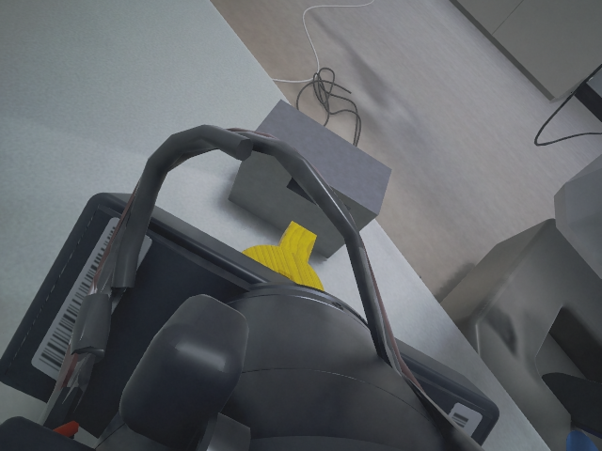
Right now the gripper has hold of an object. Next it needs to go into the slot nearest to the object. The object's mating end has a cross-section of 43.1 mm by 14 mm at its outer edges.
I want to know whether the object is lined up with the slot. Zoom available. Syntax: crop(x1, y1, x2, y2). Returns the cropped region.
crop(220, 110, 420, 310)
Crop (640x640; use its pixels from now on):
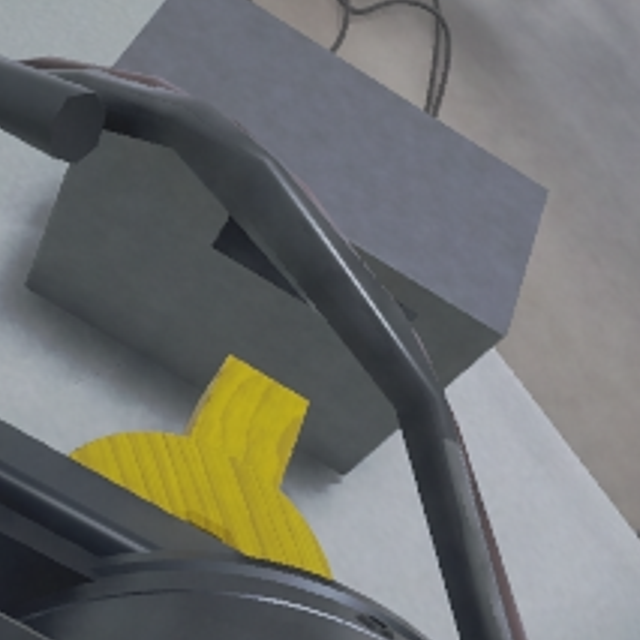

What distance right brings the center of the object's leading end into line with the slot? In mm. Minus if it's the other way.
0.4

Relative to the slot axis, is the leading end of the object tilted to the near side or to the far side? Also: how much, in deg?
14.9 degrees to the far side

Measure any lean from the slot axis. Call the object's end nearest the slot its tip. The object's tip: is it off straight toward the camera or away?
Away, by 14.9°.

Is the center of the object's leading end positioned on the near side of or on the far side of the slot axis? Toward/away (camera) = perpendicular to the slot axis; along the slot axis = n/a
far side

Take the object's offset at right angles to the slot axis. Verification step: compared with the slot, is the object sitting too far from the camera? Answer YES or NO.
YES

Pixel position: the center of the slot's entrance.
(313, 280)

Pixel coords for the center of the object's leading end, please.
(253, 400)

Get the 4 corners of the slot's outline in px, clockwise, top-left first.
(236, 203), (419, 314), (383, 350), (210, 246)

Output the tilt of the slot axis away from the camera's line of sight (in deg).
47.3

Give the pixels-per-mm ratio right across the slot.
4.7

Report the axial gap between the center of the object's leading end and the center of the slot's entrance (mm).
33.5

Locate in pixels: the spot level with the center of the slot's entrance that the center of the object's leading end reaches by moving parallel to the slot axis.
(308, 285)
